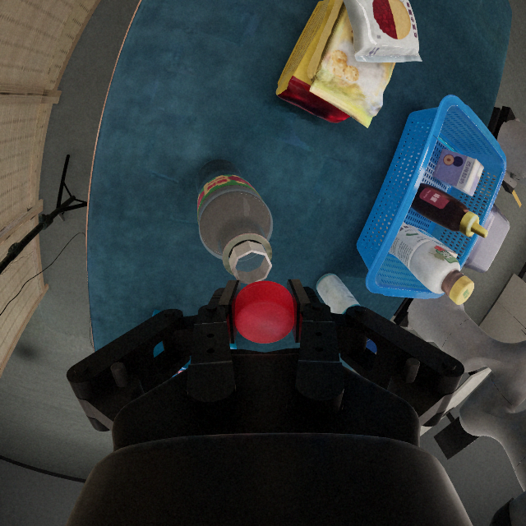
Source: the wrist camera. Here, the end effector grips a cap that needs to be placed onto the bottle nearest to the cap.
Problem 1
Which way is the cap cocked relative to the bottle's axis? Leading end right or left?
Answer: Right
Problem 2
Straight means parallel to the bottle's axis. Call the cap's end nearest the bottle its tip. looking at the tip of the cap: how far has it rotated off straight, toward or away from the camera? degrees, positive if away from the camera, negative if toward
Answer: +7°
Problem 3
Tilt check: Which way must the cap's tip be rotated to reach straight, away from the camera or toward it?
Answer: The tip must be rotated 7° toward the camera.
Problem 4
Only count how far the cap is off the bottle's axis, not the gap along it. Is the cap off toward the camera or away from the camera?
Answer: away from the camera
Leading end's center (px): (264, 304)
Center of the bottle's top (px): (252, 268)
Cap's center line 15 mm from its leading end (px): (264, 323)
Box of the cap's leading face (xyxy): [235, 280, 293, 325]
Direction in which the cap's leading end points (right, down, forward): [-0.01, -0.48, 0.88]
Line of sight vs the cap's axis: 38°
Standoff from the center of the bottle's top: 29.1 mm
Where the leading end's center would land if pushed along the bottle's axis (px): (252, 274)
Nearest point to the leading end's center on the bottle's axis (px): (263, 297)
